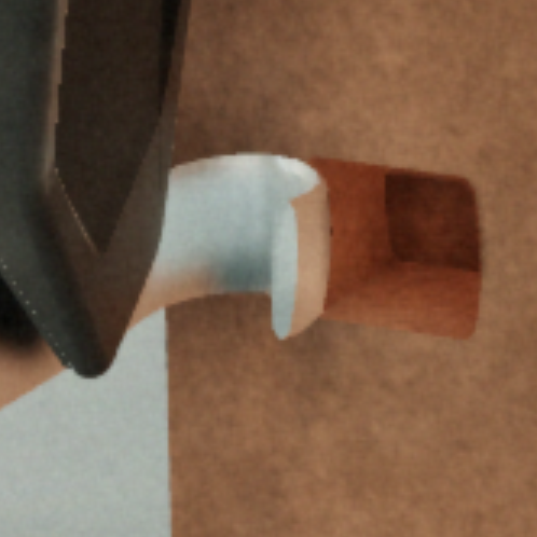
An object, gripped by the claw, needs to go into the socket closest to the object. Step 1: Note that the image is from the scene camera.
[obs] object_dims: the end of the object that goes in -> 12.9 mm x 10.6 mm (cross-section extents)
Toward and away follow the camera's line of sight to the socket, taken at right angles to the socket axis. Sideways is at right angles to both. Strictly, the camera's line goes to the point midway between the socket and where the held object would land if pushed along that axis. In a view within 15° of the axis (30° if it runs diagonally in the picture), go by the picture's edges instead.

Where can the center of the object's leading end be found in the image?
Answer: [288, 223]

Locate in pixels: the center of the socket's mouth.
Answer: [389, 247]

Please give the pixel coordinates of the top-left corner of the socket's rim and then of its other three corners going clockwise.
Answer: [297, 153], [480, 179], [481, 342], [300, 315]

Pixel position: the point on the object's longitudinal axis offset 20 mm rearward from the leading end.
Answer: [158, 297]

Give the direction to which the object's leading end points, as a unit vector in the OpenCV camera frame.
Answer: [0.43, -0.23, 0.87]

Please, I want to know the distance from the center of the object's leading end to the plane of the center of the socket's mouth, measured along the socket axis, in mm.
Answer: 2

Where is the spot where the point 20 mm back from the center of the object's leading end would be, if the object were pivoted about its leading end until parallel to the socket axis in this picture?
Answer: [158, 304]

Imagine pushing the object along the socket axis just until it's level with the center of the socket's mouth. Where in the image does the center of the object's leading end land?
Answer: [301, 214]

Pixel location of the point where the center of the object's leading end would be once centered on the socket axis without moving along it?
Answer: [376, 256]

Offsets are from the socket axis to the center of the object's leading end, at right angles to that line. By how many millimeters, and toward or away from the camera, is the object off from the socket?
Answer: 5 mm away from the camera.

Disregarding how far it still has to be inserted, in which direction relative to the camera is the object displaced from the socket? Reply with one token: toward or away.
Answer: away

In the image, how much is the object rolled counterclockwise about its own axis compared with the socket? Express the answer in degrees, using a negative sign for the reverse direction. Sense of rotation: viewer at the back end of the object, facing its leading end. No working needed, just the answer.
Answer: -3.3

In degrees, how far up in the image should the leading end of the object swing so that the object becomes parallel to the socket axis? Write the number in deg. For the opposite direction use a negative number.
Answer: 1.2

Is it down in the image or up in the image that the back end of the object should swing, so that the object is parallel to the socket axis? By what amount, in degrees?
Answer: 1.2° down

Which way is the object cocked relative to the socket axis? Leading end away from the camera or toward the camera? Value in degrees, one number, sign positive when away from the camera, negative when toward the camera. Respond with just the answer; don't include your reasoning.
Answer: 1.0
